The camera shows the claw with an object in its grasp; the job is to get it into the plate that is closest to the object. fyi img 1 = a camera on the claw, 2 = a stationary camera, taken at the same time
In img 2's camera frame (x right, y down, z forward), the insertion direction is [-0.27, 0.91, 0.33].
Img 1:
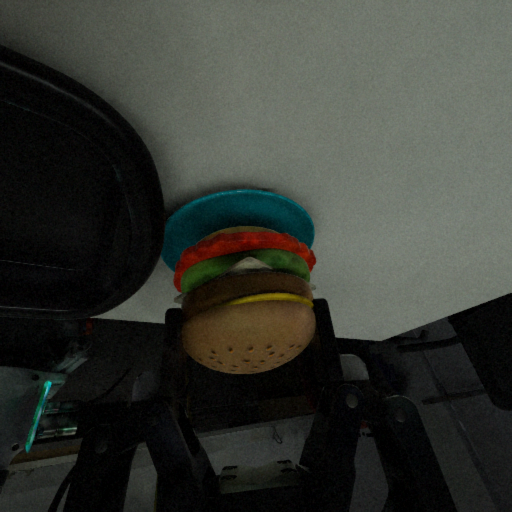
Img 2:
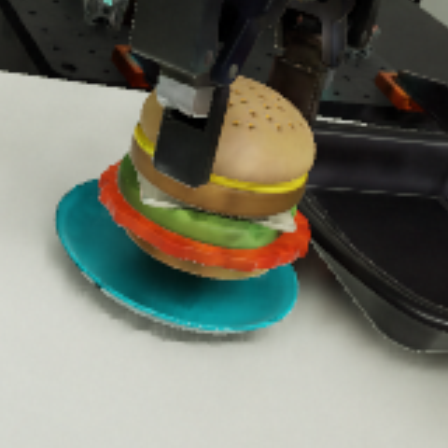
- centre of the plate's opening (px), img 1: (239, 250)
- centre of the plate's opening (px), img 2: (177, 246)
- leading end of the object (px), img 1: (238, 255)
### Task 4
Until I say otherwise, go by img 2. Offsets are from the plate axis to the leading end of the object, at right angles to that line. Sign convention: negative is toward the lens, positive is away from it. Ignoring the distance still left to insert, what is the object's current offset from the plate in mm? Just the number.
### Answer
-2.0
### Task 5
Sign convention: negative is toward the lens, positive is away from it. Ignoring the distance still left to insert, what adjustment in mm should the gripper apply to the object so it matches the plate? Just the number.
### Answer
2.0
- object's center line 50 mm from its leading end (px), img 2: (229, 121)
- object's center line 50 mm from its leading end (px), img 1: (248, 338)
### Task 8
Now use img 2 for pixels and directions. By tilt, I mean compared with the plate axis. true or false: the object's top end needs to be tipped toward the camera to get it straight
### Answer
true
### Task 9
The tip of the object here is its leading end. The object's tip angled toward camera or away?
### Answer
toward
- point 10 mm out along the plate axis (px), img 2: (185, 225)
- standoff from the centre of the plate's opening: 8.1 mm
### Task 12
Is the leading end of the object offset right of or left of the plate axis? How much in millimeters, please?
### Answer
right, 6.1 mm
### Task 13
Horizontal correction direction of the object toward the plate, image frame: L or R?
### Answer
L
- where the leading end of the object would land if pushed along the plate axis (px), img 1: (237, 244)
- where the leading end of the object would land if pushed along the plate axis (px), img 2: (191, 254)
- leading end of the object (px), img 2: (197, 237)
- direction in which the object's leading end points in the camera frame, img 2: [-0.22, 0.94, 0.27]
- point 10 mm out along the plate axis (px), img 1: (240, 263)
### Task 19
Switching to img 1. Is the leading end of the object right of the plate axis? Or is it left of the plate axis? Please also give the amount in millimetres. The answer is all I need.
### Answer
left, 0.7 mm
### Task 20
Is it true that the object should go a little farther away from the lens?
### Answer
Yes
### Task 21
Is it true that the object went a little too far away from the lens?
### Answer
No
